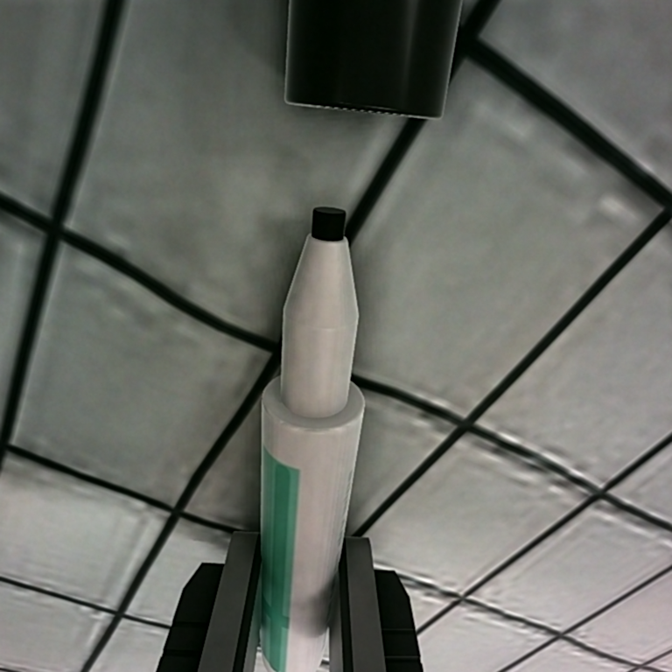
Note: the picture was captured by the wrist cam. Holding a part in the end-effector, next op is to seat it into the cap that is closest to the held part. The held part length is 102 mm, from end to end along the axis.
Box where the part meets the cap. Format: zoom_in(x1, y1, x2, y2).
zoom_in(160, 40, 520, 400)
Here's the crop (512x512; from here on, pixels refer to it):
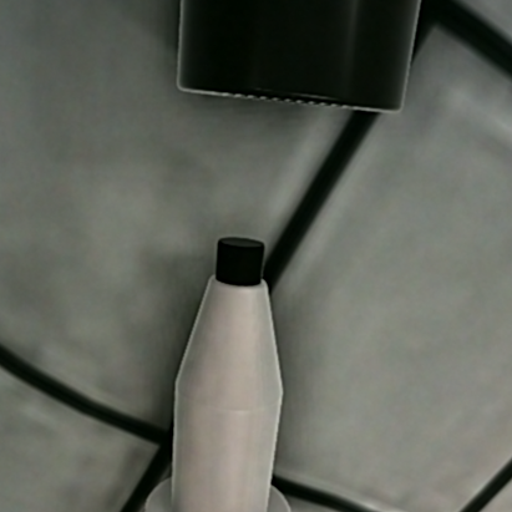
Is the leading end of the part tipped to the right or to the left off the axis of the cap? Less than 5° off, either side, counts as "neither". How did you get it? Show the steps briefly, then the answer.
Leading end at (241, 241)
20 mm back along its center line: (224, 448)
If it were straight, that would be at (224, 446)
The difference has a component of 0.5 px to the left
At about 10.05 px/mm, that's 0.5 / 10.05 = 0.0 mm
Its rear end leans asin(0.0 / 20) = 0° that way
Answer: neither
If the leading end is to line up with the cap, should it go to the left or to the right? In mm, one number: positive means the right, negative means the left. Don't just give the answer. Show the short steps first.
Leading end at (241, 241), cap at (289, 101)
Gap along the axis ≈ 10.4 mm
Pushed straight in, it lands at (253, 98)
Its miss has a component of 35.8 px to the left
Scale that way ≈ 13.76 px/mm
Offset = 35.8 / 13.76 = 2.6 mm
Answer: 2.6
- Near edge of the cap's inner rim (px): (291, 100)
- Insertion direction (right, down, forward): [0.09, -0.87, -0.48]
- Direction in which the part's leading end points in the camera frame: [0.09, -0.88, -0.47]
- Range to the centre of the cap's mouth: 4.7 cm
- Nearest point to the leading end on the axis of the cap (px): (273, 249)
